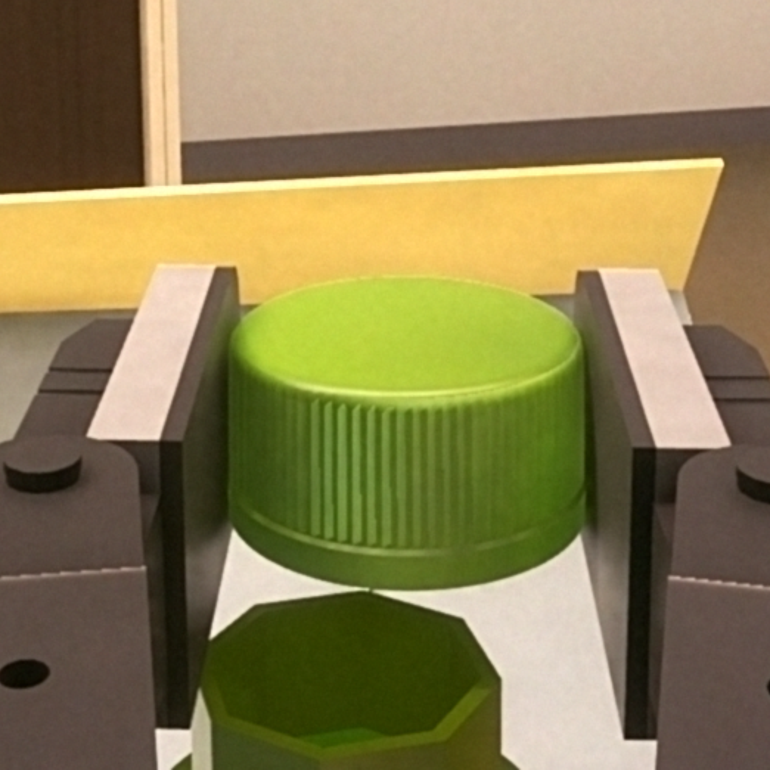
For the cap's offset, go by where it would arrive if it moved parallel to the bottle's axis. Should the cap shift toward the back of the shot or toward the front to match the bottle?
Toward the front
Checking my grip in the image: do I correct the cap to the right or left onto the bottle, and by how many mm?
Left, 5.2 mm
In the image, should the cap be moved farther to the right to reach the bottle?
No
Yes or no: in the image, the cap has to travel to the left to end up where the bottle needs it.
Yes
